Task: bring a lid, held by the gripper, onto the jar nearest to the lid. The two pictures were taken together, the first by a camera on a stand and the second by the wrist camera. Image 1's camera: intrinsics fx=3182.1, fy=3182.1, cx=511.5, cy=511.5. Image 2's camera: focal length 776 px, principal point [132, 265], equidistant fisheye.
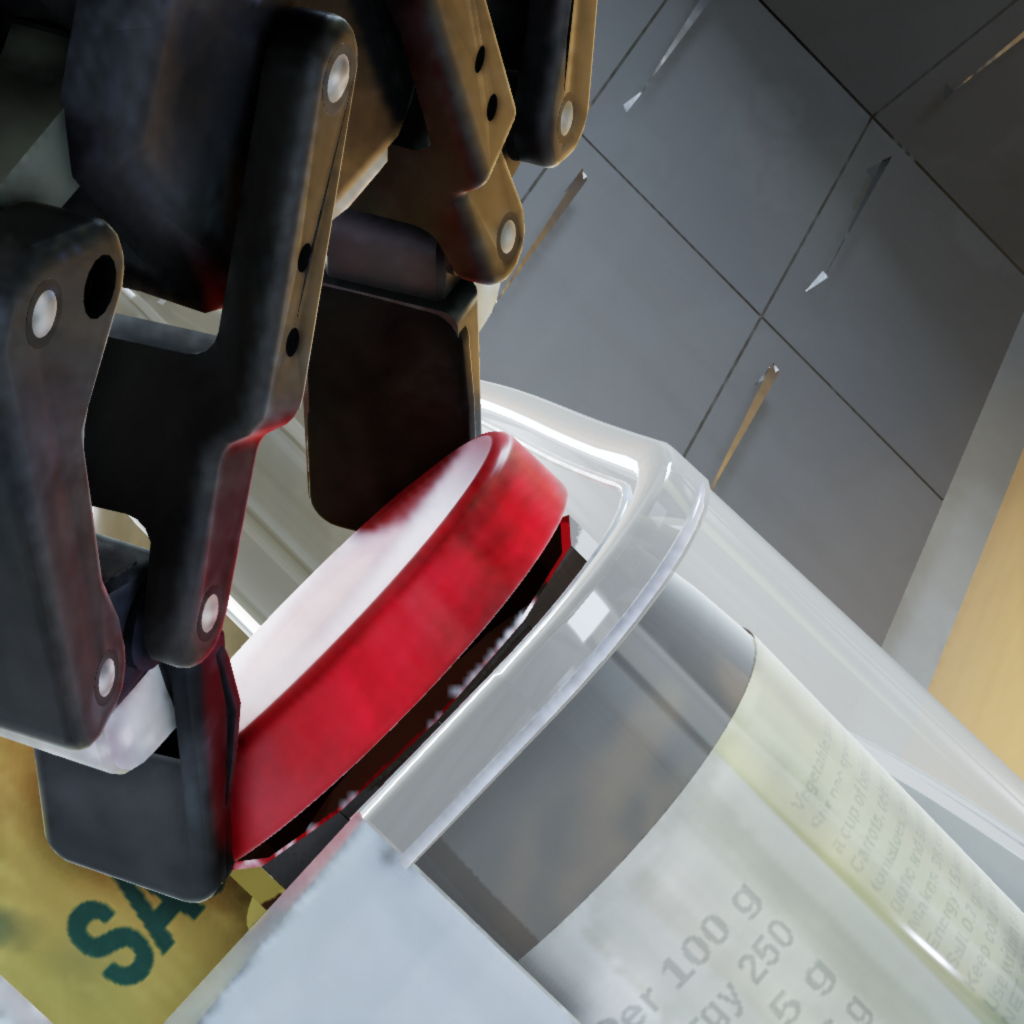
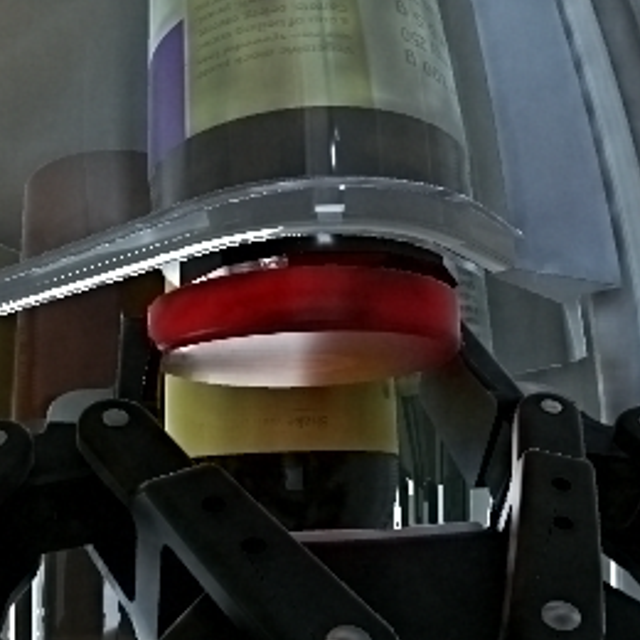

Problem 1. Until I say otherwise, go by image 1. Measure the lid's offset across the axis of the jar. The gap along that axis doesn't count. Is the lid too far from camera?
Yes

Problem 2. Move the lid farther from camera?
No

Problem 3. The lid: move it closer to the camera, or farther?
Closer

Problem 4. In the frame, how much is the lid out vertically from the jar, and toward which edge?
0.9 mm, toward the bottom edge
